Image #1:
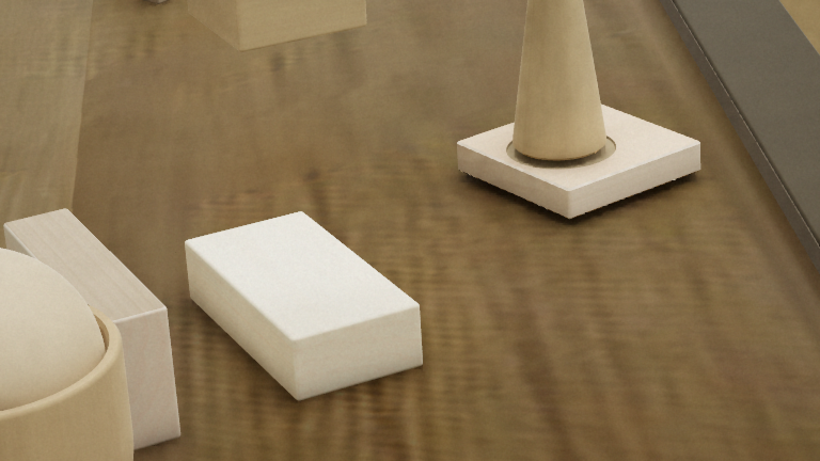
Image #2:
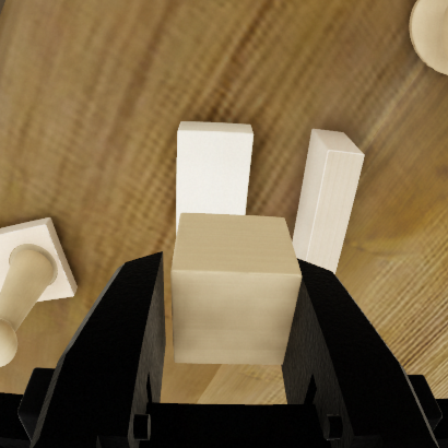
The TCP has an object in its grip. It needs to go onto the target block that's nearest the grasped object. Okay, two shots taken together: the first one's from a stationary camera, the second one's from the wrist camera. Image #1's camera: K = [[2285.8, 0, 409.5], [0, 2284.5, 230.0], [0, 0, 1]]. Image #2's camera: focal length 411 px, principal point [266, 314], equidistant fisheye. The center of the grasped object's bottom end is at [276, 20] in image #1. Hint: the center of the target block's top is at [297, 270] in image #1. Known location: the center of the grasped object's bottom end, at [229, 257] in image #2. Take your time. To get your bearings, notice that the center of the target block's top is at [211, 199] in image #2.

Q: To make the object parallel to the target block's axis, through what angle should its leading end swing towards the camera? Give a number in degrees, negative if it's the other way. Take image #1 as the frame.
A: 1

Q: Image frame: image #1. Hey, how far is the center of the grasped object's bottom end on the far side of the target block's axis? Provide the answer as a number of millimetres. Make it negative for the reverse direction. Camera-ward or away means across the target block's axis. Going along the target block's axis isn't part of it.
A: -12.7

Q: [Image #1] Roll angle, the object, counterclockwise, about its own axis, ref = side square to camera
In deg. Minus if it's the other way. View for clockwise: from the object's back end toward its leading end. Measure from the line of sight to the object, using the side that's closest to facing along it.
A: 22

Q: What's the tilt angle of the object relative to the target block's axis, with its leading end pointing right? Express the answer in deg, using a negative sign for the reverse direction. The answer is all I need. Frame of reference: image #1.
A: -1

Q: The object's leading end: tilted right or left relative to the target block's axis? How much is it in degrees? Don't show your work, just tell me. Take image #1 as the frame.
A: left, 1 degree
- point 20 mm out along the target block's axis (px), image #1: [290, 186]
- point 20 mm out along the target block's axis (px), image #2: [211, 221]
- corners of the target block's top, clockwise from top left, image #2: [177, 130], [254, 133], [241, 258], [176, 257]
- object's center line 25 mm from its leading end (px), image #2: [232, 315]
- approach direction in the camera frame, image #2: [-0.11, -0.66, 0.74]
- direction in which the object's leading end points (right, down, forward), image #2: [-0.10, -0.65, 0.75]
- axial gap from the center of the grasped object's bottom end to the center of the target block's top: 62.2 mm
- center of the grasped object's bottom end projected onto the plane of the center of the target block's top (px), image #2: [224, 174]
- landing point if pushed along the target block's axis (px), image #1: [299, 295]
